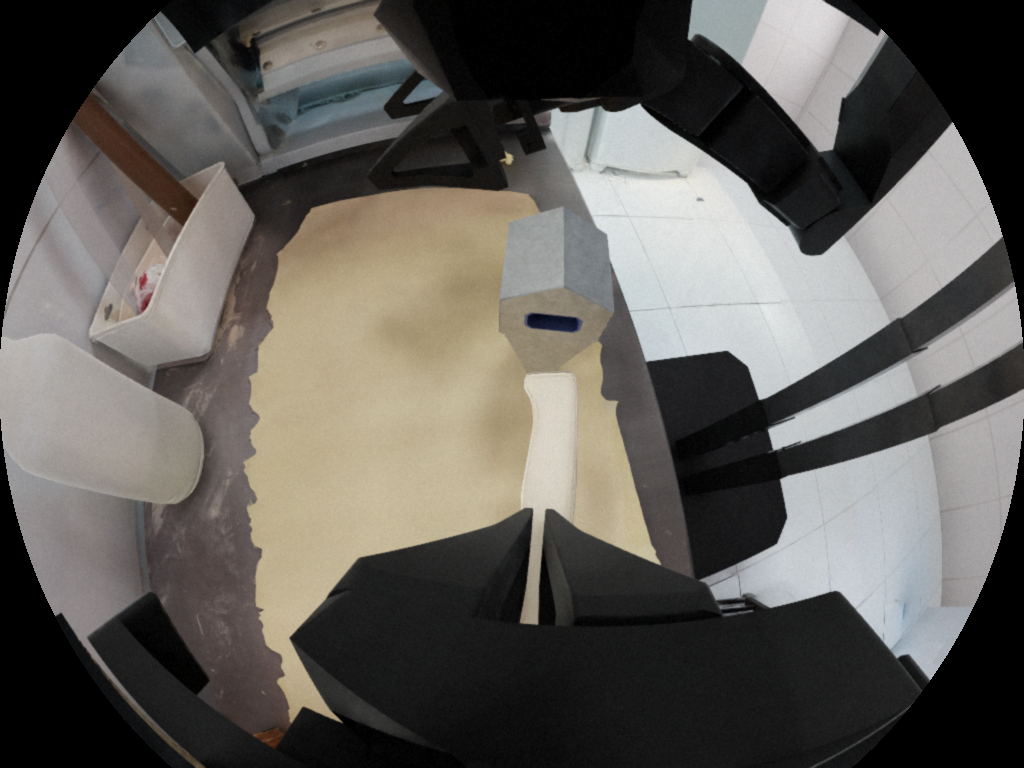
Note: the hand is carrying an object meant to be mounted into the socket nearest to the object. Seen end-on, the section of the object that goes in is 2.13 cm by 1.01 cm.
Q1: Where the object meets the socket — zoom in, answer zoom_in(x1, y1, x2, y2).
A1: zoom_in(370, 210, 740, 580)
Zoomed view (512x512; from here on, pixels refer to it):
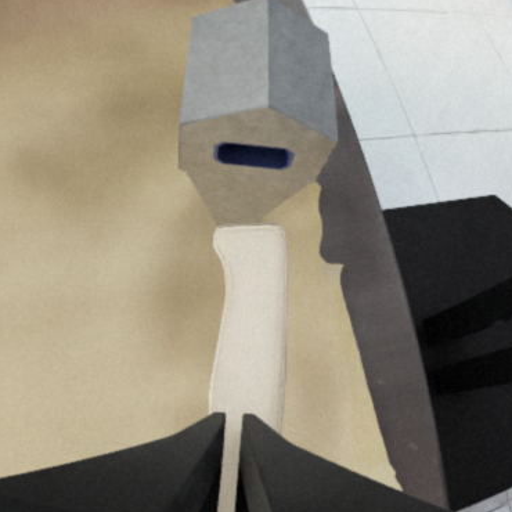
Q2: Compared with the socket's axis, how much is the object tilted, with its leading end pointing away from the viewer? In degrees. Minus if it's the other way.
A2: 7
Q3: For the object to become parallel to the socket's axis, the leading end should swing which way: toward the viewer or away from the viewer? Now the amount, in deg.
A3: 7° toward
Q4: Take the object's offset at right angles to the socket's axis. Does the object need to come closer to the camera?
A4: No.
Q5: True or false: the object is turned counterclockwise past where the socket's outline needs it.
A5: True
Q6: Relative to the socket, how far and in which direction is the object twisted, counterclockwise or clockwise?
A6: It's twisted 18° counterclockwise.
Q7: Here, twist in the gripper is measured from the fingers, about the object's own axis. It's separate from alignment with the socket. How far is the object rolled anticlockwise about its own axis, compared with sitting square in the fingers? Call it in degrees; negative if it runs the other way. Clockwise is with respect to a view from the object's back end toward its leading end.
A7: 10
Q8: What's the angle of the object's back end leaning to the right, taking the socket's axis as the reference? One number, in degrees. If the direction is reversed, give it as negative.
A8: 0
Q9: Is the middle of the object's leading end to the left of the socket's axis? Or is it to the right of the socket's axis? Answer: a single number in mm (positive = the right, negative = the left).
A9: 0.1
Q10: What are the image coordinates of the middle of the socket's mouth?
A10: [253, 156]
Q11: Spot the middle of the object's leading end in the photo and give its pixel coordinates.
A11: [251, 228]
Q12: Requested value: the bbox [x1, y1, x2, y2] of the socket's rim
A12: [217, 143, 289, 168]
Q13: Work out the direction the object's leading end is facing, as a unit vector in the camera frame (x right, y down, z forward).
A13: [0.09, -0.89, 0.45]
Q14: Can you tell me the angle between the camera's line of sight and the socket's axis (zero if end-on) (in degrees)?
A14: 59
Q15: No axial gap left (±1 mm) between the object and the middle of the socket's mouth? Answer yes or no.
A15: no
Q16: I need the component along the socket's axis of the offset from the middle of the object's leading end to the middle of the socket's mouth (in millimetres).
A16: 26.5
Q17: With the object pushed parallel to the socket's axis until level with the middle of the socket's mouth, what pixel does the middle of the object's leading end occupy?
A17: [253, 151]
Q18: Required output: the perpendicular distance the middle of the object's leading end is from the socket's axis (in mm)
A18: 3.3
